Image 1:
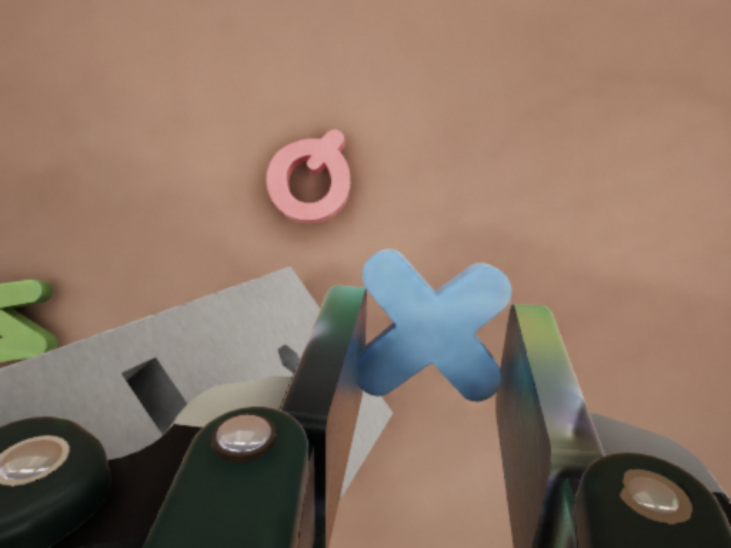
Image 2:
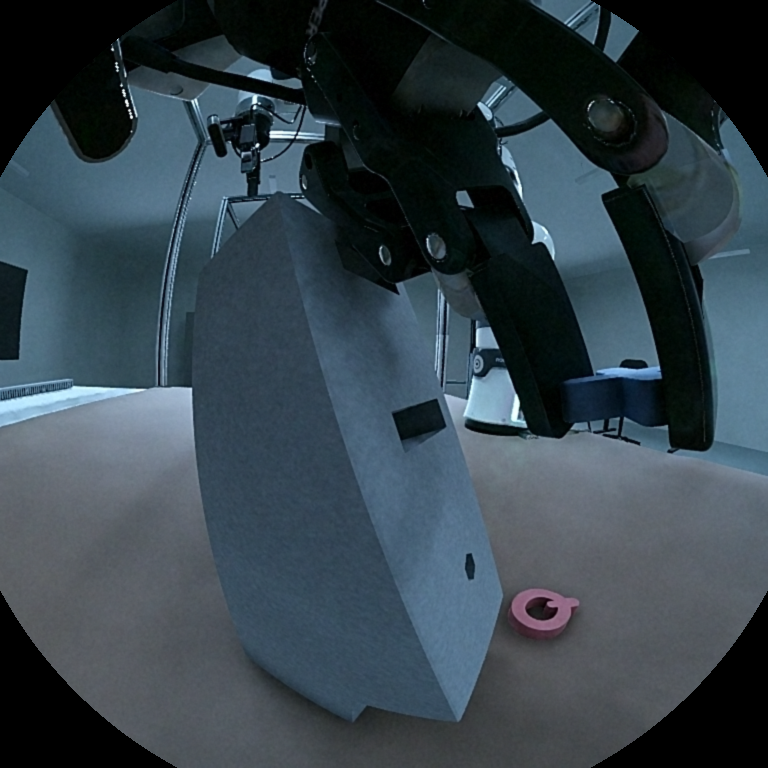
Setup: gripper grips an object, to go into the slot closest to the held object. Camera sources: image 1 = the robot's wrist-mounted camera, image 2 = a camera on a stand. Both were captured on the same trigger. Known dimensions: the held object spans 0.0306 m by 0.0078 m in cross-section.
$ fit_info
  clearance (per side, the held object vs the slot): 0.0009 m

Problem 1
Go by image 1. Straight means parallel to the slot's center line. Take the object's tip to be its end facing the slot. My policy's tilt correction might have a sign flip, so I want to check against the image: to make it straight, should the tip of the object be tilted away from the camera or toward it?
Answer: The tip should be tilted away from the camera.

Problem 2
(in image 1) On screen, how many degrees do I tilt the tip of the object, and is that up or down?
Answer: 7°, up

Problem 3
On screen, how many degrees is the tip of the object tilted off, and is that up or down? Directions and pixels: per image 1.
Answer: 7°, down

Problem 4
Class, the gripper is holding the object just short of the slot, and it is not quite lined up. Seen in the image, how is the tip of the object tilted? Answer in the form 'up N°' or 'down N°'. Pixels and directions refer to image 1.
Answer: down 7°

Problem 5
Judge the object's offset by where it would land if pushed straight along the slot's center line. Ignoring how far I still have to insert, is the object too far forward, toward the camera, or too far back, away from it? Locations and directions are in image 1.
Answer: It's too far back.

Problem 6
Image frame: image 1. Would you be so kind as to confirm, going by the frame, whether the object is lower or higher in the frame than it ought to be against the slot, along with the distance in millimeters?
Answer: Lower, 9.5 mm

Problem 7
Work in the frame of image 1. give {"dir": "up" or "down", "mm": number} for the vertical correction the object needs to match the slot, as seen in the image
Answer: {"dir": "up", "mm": 9.5}
